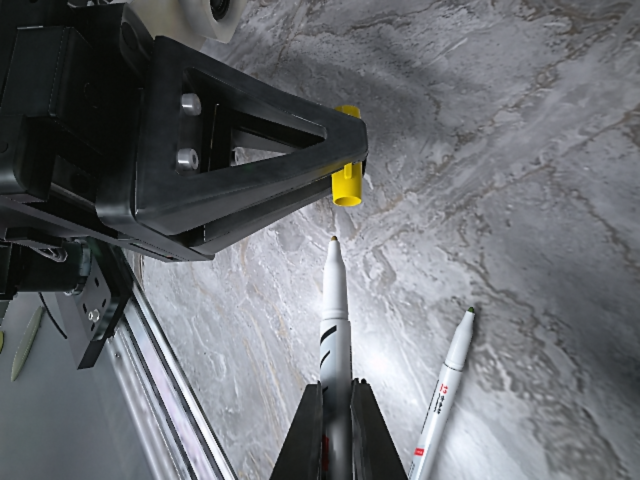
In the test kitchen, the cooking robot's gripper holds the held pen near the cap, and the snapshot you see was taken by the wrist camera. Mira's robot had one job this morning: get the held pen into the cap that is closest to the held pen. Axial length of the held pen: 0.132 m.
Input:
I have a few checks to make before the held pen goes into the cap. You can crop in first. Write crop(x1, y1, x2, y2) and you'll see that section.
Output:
crop(220, 150, 390, 320)
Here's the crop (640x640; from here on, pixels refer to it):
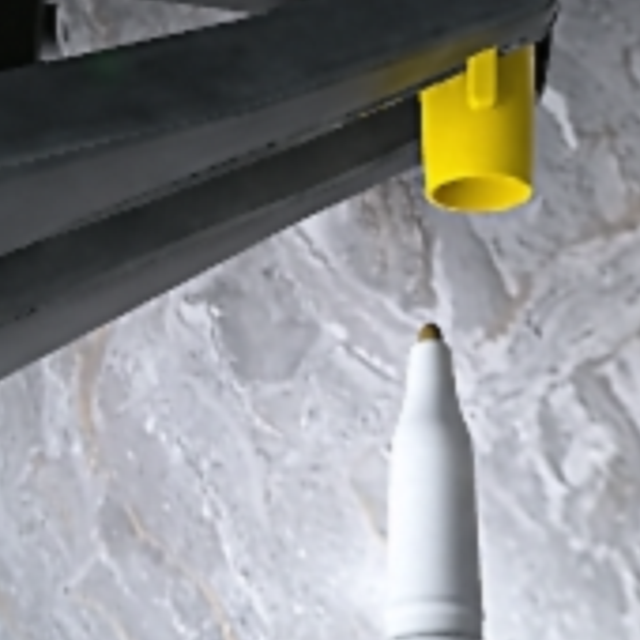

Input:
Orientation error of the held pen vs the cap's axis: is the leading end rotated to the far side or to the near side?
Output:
far side

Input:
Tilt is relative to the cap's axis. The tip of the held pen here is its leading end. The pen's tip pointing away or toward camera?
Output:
away

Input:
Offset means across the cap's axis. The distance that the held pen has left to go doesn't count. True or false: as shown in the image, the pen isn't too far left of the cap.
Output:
False

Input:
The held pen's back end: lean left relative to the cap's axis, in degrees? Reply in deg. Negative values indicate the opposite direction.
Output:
0

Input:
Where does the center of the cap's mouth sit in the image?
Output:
[479, 194]

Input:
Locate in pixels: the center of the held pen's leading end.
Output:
[430, 323]

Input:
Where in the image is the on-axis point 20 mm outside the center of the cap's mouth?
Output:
[484, 384]

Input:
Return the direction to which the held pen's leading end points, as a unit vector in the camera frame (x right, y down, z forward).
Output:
[0.01, -0.89, 0.46]

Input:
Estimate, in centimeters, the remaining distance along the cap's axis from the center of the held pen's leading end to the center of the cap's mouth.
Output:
1.37 cm

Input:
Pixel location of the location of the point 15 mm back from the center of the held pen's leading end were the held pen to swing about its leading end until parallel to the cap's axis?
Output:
[432, 472]

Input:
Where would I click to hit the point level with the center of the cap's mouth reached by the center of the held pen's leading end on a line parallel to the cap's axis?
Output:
[429, 195]
